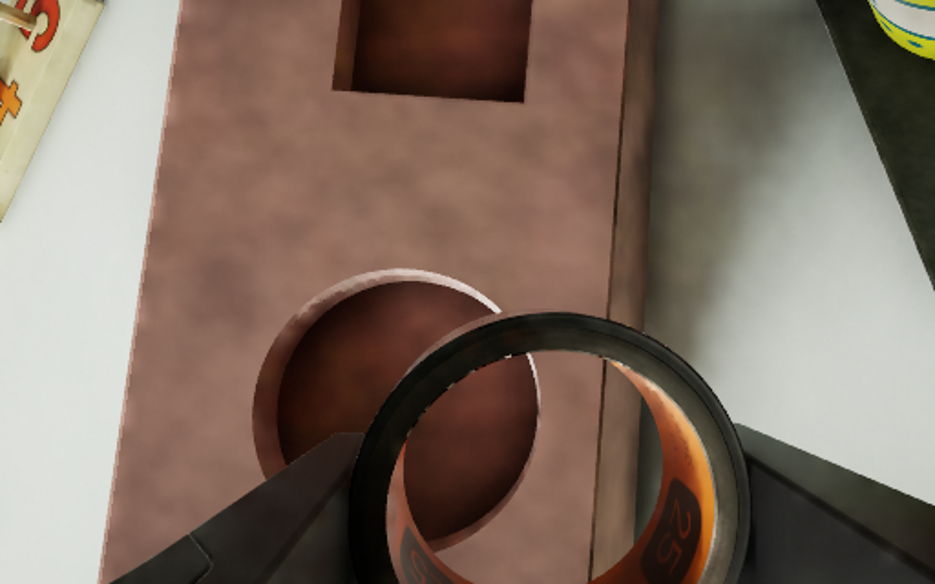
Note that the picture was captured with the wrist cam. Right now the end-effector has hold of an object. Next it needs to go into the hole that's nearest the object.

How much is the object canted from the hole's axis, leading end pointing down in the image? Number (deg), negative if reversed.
-7
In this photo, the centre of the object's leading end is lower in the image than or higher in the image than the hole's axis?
lower
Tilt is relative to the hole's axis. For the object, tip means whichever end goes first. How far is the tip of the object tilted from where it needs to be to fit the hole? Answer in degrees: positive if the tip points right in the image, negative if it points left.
-4°
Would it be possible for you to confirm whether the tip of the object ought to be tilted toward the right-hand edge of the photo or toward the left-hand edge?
It ought to be tilted toward the right-hand edge.
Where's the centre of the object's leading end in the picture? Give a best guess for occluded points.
(533, 467)
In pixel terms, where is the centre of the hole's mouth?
(395, 410)
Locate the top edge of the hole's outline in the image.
(396, 266)
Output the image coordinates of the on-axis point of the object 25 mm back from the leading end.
(554, 514)
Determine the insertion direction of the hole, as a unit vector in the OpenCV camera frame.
[0.05, 0.13, 0.99]
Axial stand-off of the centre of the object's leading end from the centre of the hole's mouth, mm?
Can't tell exactly from nearly end-on: roughly 12 to 28 mm. A side view would settle it.
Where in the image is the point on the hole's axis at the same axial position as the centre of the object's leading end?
(371, 413)
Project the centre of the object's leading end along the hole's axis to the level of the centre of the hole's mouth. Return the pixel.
(529, 454)
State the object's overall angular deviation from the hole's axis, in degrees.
8 degrees
